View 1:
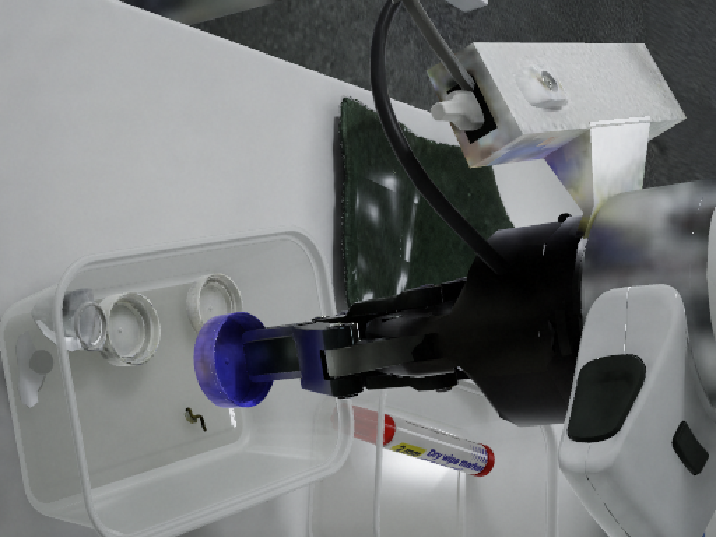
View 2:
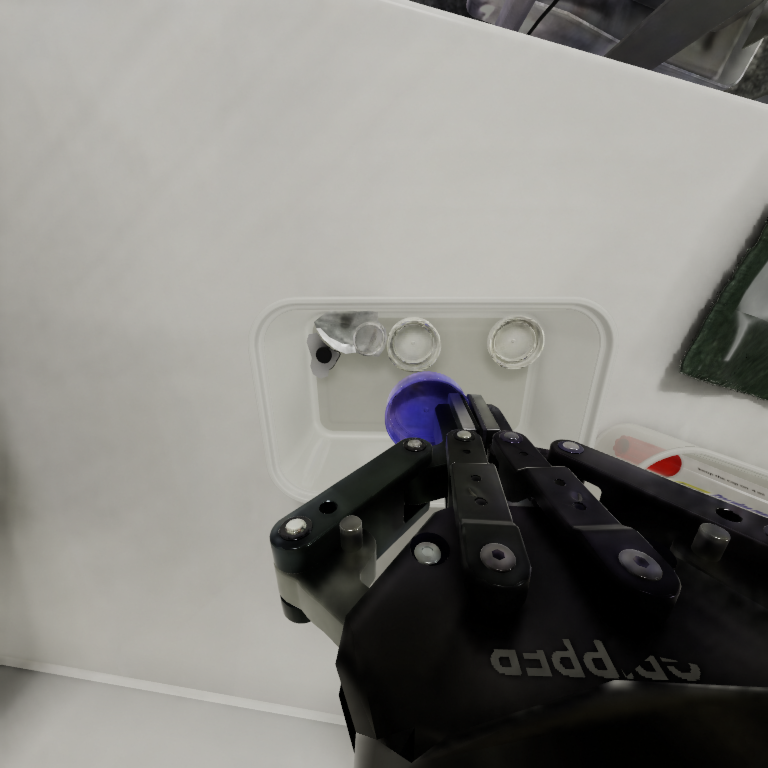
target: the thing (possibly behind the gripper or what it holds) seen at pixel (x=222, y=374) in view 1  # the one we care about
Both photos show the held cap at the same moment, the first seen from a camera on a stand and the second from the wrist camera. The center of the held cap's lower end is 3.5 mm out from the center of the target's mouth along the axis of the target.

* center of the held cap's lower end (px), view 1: (224, 361)
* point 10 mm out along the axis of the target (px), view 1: (240, 372)
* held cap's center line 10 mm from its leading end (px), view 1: (242, 359)
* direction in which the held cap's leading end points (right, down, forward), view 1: [-0.80, 0.12, 0.59]
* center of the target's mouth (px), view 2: (426, 415)
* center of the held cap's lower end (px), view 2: (426, 408)
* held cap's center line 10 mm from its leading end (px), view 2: (427, 418)
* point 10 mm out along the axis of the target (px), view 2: (428, 424)
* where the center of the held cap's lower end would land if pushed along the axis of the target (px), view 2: (425, 405)
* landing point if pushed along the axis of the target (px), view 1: (218, 362)

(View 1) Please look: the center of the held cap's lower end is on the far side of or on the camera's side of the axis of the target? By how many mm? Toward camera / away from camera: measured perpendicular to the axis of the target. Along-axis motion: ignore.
1.4 mm to the camera's side

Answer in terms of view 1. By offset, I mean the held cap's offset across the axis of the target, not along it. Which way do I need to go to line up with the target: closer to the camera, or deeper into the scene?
Deeper into the scene.

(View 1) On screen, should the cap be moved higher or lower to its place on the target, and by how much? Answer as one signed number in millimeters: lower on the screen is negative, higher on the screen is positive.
-5.2 mm

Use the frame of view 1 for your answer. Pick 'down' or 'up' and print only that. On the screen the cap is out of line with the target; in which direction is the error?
up
